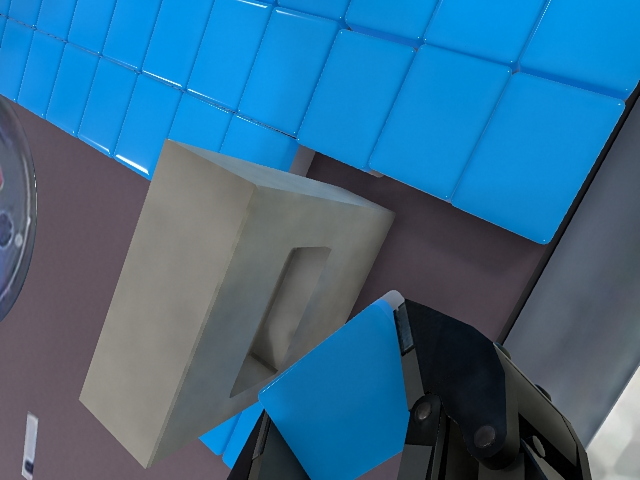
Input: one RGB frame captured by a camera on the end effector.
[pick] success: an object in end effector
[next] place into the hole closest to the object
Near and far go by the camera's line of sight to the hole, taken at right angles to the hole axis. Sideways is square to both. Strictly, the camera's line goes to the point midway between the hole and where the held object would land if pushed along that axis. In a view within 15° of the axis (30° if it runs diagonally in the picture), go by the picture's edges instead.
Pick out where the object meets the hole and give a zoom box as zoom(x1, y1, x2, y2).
zoom(160, 170, 470, 480)
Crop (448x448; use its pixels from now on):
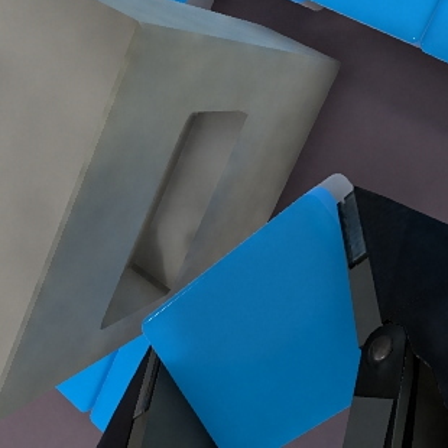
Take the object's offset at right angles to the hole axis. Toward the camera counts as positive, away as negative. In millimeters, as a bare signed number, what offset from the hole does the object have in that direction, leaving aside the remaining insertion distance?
-3.9
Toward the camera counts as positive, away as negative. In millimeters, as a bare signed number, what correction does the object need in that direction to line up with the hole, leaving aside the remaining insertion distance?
3.9
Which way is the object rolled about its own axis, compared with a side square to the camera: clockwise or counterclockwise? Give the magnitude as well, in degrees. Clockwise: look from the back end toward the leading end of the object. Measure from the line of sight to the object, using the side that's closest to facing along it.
27° counterclockwise
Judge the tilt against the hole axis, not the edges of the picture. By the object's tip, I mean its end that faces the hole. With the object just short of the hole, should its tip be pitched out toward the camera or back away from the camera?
Back away from the camera
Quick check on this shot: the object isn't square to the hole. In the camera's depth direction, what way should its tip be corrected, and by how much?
Away from the camera, 15°
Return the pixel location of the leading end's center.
(240,245)
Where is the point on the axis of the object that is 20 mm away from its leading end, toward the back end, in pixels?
(295,320)
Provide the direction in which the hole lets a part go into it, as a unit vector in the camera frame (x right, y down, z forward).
[-0.80, -0.44, 0.40]
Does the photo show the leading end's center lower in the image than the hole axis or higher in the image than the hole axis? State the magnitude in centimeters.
0.22 cm higher
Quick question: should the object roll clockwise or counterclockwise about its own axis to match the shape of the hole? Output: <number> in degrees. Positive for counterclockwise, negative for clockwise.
0
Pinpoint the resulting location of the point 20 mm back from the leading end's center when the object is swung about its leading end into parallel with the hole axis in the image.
(317,295)
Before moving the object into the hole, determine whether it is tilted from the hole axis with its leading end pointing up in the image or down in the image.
up
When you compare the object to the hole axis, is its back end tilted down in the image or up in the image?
down
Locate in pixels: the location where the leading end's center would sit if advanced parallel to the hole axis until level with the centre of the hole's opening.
(188,210)
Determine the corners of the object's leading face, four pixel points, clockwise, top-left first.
(135,325), (308,190), (339,169), (190,284)
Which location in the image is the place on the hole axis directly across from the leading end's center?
(231,250)
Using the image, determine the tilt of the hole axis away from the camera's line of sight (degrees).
67
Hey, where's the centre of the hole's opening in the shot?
(177,215)
